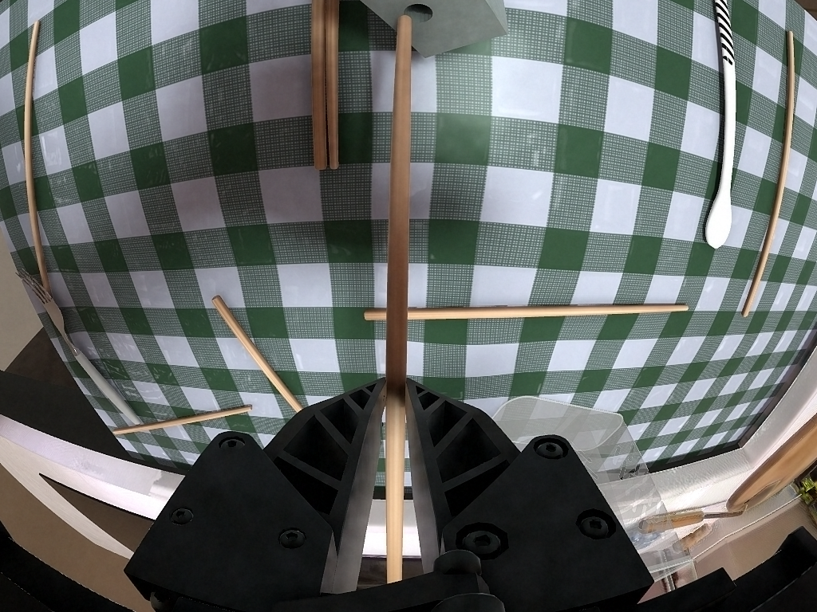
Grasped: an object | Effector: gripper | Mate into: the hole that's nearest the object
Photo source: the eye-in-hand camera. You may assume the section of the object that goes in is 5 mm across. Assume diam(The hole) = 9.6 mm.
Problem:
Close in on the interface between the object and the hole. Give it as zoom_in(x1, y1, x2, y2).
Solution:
zoom_in(360, 0, 460, 100)
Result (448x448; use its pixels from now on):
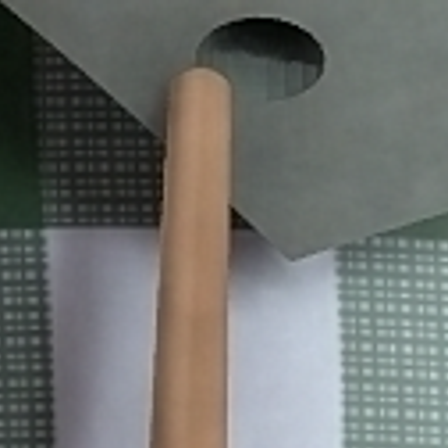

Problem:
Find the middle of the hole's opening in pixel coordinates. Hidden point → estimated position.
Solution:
[260, 60]

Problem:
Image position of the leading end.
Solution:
[200, 77]

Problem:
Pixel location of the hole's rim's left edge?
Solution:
[194, 59]

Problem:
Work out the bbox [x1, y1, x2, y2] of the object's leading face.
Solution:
[170, 61, 230, 93]

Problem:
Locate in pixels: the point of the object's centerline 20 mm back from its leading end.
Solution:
[193, 297]

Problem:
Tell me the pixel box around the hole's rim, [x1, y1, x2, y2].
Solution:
[195, 17, 325, 101]

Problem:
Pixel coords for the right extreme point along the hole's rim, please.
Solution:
[325, 63]

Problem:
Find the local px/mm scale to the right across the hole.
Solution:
13.6

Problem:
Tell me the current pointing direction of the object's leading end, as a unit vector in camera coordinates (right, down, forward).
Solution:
[0.02, -0.99, -0.16]

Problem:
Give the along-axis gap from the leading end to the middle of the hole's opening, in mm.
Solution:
2

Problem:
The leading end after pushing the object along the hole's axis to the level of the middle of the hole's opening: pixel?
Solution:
[201, 57]

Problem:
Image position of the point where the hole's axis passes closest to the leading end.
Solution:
[259, 80]

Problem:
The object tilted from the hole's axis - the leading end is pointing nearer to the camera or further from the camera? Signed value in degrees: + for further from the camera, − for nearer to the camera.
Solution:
-9.0

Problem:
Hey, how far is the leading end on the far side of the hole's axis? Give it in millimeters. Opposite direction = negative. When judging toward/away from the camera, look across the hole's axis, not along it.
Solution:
0

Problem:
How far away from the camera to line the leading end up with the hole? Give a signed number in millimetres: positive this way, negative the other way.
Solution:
0
